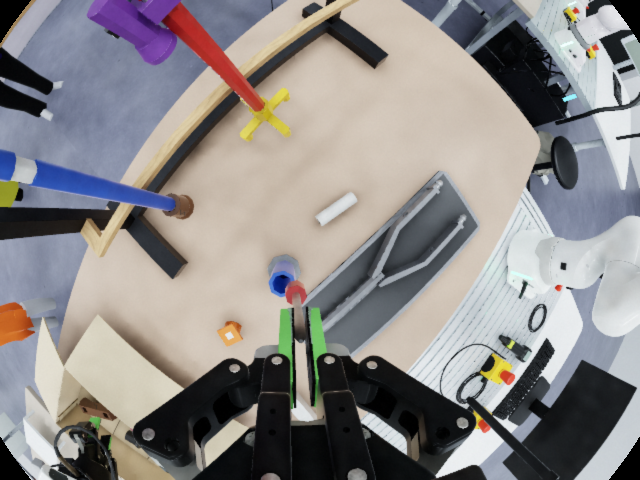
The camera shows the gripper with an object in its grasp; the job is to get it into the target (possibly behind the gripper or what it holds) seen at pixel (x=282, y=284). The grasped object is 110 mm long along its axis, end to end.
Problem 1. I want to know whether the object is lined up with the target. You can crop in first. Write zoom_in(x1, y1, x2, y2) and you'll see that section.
zoom_in(250, 250, 350, 350)
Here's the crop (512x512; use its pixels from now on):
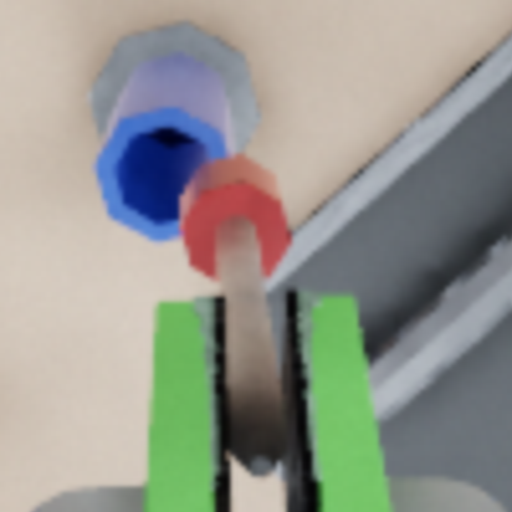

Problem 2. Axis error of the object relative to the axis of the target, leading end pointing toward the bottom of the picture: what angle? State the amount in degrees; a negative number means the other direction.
+0.3

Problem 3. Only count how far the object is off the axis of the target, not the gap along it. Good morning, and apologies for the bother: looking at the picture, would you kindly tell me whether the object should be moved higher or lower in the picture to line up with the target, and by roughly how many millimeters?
Lower, by 7.3 mm

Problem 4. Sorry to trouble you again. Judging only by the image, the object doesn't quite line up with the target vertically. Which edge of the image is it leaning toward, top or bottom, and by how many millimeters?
Top, 7.3 mm

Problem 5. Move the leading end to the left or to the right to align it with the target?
Left

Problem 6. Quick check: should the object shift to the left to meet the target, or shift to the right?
It should shift to the left.
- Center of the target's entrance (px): [164, 175]
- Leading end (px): [233, 203]
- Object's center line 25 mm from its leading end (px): [236, 242]
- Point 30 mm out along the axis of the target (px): [160, 211]
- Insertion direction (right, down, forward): [-0.11, -0.08, 0.99]
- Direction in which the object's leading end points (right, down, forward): [-0.12, -0.07, 0.99]
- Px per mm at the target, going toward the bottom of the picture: 4.3

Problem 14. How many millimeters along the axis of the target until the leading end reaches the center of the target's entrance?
Can't tell exactly from nearly end-on: about 27 to 58 mm. A side view would help.
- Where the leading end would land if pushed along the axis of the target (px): [229, 143]
